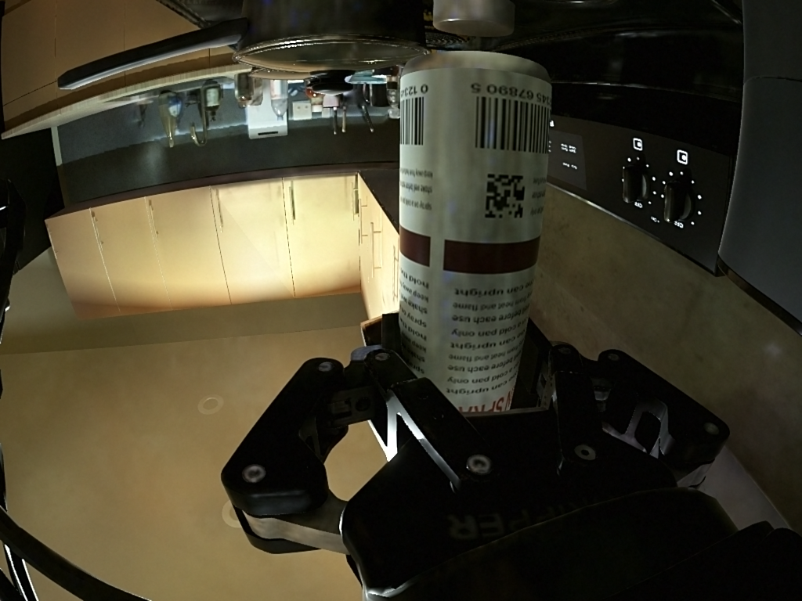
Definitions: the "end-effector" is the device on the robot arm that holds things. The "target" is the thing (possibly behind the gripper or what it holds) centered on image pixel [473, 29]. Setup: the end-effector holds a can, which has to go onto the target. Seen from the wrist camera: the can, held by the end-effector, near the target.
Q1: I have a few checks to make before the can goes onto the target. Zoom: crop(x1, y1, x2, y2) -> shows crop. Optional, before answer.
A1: crop(330, 0, 730, 400)
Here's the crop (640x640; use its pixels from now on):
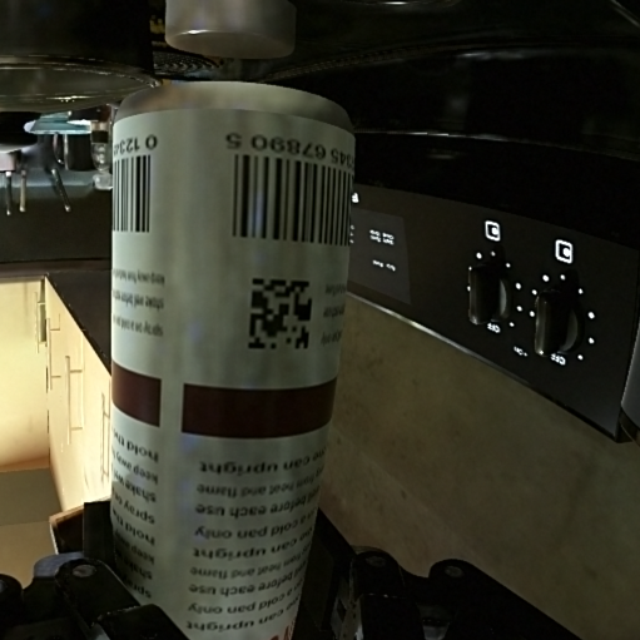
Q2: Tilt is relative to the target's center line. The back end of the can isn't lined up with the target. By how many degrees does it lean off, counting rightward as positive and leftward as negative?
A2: +2°
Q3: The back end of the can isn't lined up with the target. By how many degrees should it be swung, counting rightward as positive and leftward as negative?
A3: -2°
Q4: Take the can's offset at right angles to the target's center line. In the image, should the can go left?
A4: Yes
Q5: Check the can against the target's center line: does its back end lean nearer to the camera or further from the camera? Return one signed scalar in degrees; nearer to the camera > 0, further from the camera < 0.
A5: 5
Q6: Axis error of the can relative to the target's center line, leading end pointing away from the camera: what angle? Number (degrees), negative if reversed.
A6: 5
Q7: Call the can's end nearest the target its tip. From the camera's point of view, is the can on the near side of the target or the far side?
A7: The far side.
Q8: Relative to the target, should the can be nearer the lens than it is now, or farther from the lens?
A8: Nearer
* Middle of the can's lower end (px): x=234, y=106
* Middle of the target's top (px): x=229, y=47
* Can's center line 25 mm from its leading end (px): x=232, y=213
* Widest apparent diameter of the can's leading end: 229 px
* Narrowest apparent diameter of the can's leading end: 45 px
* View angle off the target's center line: 77 degrees
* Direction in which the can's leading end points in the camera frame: [0.01, -0.91, -0.42]
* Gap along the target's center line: 0.0116 m
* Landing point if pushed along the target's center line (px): x=236, y=58
